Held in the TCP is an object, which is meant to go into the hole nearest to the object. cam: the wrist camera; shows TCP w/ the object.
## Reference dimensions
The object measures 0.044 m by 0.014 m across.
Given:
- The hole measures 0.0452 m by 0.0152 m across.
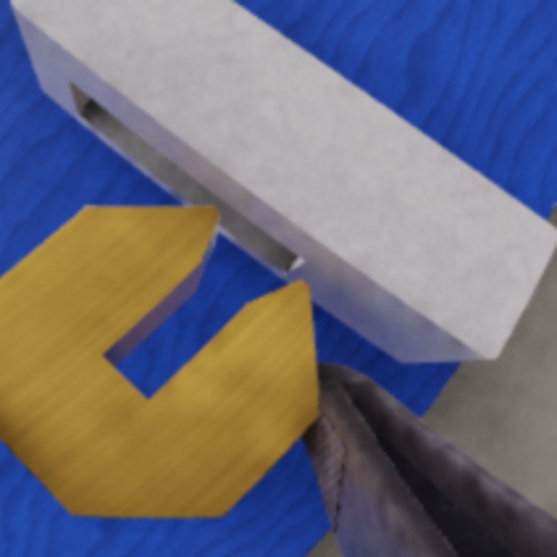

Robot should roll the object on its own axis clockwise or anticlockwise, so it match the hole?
clockwise
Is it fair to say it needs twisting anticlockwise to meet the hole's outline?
No
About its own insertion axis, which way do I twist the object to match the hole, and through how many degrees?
Clockwise, through 8 degrees.
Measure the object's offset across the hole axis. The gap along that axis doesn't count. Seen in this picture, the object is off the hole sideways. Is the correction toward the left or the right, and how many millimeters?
Toward the left, 17 mm
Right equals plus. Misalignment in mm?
17 mm
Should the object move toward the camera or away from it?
away
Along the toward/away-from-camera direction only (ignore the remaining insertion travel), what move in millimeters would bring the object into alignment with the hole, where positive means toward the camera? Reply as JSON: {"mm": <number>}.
{"mm": -4}
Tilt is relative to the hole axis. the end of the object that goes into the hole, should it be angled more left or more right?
left
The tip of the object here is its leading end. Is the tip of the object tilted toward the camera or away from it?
away
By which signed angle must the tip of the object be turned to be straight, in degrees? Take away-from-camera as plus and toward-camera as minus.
-6°
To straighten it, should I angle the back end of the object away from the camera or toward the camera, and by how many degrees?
Away from the camera, 6 degrees
